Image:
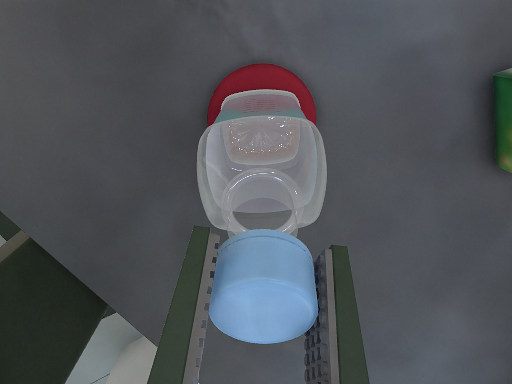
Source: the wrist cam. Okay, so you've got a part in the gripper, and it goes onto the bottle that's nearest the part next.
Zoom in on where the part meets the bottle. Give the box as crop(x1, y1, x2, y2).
crop(180, 130, 420, 370)
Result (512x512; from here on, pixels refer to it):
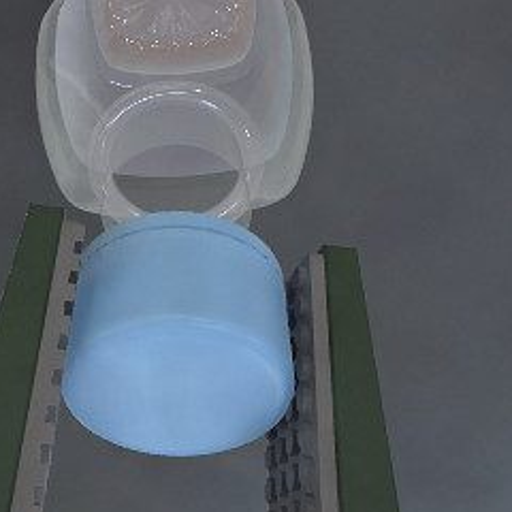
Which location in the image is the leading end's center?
(178, 286)
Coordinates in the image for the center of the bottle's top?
(175, 166)
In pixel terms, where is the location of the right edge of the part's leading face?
(282, 287)
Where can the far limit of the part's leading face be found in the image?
(179, 350)
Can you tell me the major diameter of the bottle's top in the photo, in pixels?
179
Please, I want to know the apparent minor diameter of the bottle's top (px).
159
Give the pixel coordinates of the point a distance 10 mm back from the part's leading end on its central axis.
(177, 341)
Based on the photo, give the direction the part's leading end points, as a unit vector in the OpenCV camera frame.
[0.03, -0.60, 0.80]
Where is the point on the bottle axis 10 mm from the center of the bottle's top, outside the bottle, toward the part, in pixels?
(175, 191)
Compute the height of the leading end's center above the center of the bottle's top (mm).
30.3
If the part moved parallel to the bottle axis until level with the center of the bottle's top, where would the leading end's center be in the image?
(176, 189)
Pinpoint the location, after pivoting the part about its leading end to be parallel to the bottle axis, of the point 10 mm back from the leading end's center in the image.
(178, 330)
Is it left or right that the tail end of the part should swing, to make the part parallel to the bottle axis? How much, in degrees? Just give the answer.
1° right
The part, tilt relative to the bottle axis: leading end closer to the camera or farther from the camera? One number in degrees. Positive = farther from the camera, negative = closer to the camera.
-12
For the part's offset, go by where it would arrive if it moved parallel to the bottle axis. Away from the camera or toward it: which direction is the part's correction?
Toward the camera.
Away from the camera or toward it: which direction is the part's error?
Away from the camera.
